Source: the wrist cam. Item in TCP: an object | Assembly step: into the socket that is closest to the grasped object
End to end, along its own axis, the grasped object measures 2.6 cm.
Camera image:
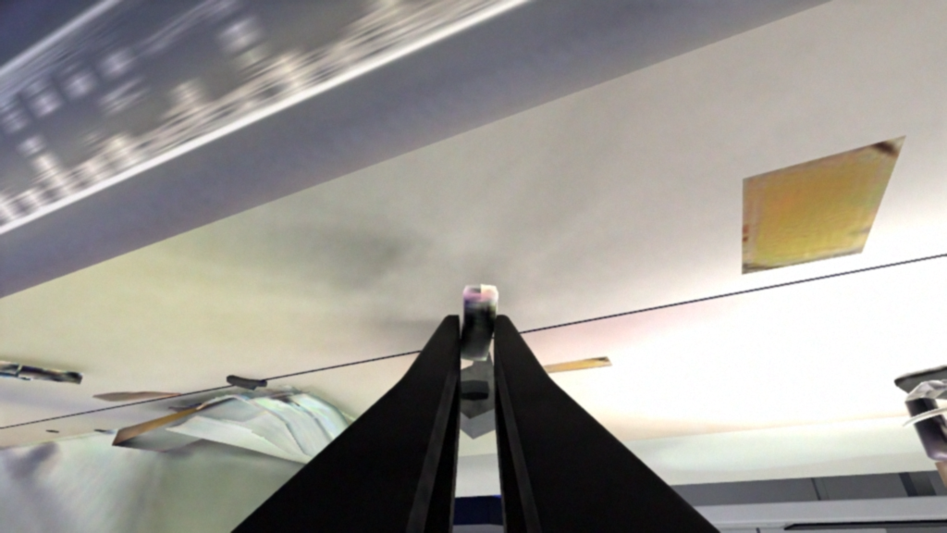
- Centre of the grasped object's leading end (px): (473, 352)
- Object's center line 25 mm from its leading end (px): (480, 295)
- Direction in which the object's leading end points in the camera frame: [-0.06, 0.63, 0.77]
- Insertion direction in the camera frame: [0.03, 0.51, 0.86]
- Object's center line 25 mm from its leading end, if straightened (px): (469, 310)
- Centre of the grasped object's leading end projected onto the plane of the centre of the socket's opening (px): (474, 364)
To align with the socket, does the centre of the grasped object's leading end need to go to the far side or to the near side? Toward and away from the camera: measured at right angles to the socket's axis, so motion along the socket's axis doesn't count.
Near side
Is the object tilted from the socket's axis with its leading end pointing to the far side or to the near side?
Near side
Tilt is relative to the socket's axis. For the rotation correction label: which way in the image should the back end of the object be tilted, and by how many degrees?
Left, 6°
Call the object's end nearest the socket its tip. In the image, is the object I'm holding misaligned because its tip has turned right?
No
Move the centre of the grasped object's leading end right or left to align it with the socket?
Left
